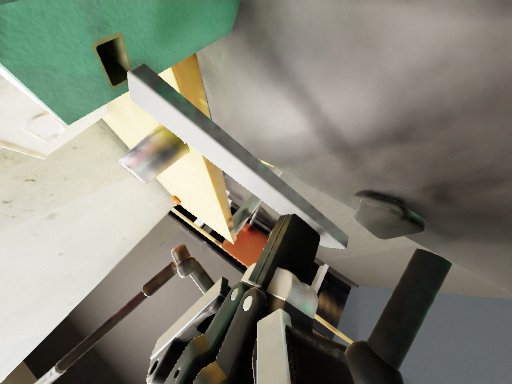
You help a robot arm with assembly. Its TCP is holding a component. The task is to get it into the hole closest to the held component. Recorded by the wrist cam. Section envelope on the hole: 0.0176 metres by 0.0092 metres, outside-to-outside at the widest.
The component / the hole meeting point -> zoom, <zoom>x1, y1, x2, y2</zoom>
<zoom>50, 40, 240, 230</zoom>
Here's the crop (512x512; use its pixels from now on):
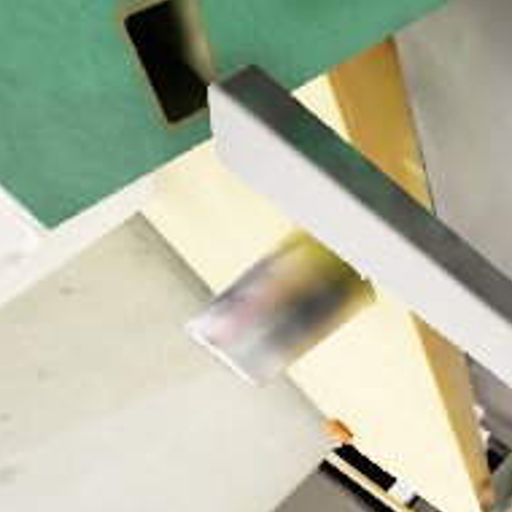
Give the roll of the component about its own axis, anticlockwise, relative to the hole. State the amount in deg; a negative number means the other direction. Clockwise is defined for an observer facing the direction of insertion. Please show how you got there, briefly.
Across its leading end, its midline runs from [205, 124] to [246, 98]
Matched to the hole, that would run from [205, 126] to [246, 96]
So it's rolled about 6° clockwise
Final answer: -6
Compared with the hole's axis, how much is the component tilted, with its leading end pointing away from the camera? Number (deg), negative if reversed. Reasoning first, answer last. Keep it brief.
If it were straight, the component would be seen about 59° from end-on
It's seen about 62° from end-on
Its back end leans 62 - 59 = 3° further from the camera, so its leading end points nearer to the camera
Final answer: -3
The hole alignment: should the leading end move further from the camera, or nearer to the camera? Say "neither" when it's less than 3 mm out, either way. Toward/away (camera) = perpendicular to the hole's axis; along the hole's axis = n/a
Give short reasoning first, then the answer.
Leading end at [226, 110], hole at [179, 64]
Gap along the axis ≈ 6.6 mm
Pushed straight in, it lands at [185, 72]
Its miss has a component of 10.0 px further from the camera
Scale that way ≈ 6.17 px/mm
Offset = 10.0 / 6.17 = 1.6 mm
Final answer: neither
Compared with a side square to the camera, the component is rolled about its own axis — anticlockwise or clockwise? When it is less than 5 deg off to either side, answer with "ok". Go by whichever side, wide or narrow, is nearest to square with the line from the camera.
clockwise
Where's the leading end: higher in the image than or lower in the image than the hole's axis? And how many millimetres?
lower, 0.2 mm
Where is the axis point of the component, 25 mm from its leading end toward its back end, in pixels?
[378, 232]
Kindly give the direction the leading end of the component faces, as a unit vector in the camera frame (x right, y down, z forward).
[-0.76, -0.59, -0.28]
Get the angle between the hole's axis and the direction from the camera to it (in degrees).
55 deg
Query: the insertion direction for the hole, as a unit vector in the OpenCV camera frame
[-0.71, -0.67, -0.23]
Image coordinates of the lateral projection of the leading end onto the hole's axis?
[221, 103]
